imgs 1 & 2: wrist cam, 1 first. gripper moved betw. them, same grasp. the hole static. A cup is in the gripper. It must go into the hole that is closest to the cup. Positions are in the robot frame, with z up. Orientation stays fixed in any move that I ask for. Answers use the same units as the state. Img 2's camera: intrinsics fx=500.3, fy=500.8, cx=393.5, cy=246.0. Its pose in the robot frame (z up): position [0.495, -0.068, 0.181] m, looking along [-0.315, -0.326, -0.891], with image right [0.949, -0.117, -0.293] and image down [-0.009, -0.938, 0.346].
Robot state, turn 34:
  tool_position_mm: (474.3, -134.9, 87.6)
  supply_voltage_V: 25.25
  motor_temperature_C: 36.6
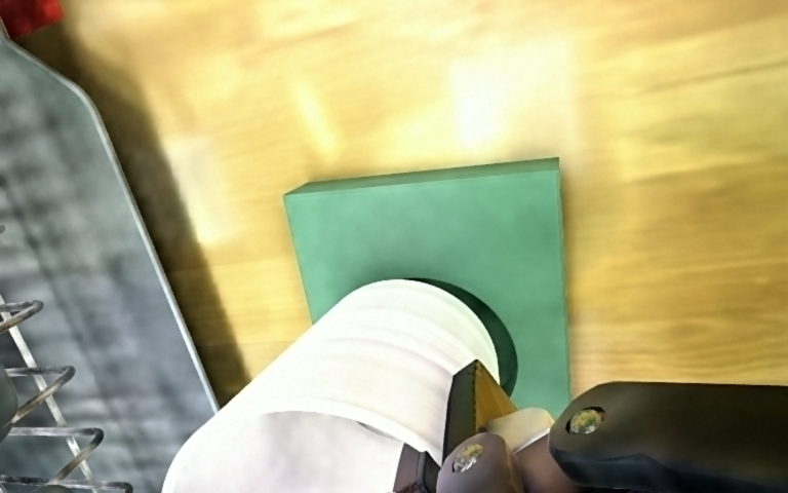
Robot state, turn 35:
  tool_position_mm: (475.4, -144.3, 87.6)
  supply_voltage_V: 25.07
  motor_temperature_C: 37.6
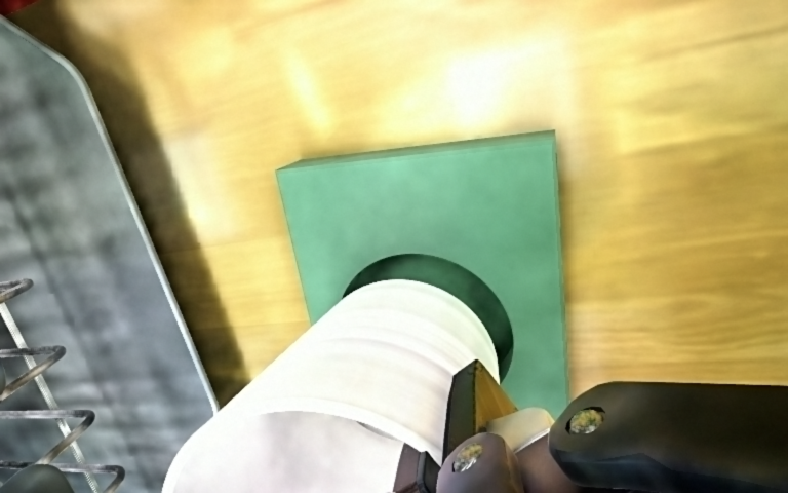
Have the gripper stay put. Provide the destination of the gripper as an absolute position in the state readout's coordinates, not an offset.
(475.4, -144.3, 87.6)
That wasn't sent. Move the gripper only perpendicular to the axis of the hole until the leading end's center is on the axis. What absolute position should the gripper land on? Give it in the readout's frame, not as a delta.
(477.6, -142.2, 87.6)
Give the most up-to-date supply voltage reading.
25.07 V
